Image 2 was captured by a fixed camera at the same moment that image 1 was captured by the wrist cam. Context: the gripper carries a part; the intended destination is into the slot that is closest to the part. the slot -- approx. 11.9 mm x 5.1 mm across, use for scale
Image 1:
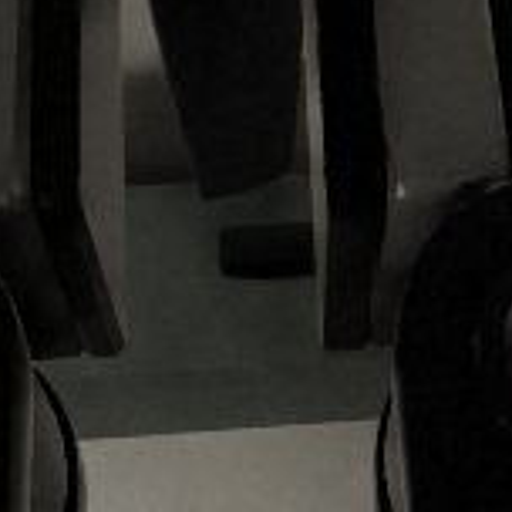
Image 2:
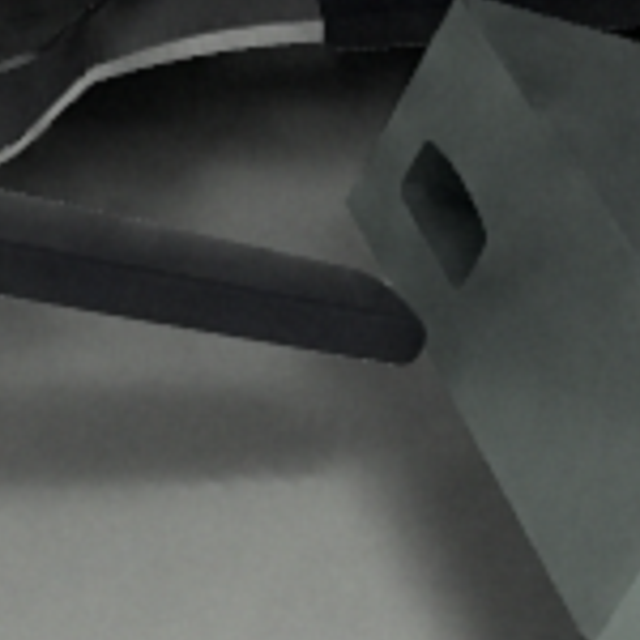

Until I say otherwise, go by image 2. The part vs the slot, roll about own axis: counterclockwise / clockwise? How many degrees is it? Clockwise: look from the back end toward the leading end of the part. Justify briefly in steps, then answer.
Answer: Across its leading end, its midline runs from [390, 344] to [410, 293]
Matched to the slot, that would run from [388, 341] to [413, 297]
So it's rolled about 14° counterclockwise
Answer: 14° counterclockwise

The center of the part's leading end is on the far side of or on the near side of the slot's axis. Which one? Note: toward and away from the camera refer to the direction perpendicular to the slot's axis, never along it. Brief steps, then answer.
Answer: Image 2: leading end at [400, 319], slot at [444, 210]
Image 1: leading end at [244, 177], slot at [279, 250]
Let g be the gap along the axis, d the offset away from image 2's camera, and s the offset downward in image 2
s ≈ 7.6 mm
In image 2 it looks 1.1 mm out along the axis: 0.85 g + 0.53 d - 0.01 s = 1.1
In image 1 it looks -3.4 mm across the axis (right is positive): 0.85 d - 0.53 s = -3.4
Solving: g = 0.9 mm, d = 0.7 mm
Answer: far side

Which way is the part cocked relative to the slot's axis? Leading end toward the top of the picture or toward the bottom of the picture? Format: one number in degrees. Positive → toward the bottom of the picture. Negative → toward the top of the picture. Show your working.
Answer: Leading end at [400, 319]
20 mm back along its center line: [132, 263]
If it were straight, that would be at [133, 261]
The difference has a component of 1.7 px toward the bottom of the picture
At about 16.02 px/mm, that's 1.7 / 16.02 = 0.1 mm
Its back end leans asin(0.1 / 20) = 0° that way
Answer: 0

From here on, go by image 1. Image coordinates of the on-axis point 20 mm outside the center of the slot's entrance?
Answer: [277, 183]

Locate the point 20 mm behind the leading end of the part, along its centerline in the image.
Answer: [237, 102]

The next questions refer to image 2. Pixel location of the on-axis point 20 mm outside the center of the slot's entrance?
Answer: [178, 147]

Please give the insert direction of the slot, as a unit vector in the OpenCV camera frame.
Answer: [0.85, 0.16, 0.50]

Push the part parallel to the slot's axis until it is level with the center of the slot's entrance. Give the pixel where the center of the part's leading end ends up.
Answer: [412, 321]

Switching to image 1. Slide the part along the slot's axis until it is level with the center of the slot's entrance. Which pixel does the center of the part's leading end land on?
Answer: [244, 180]
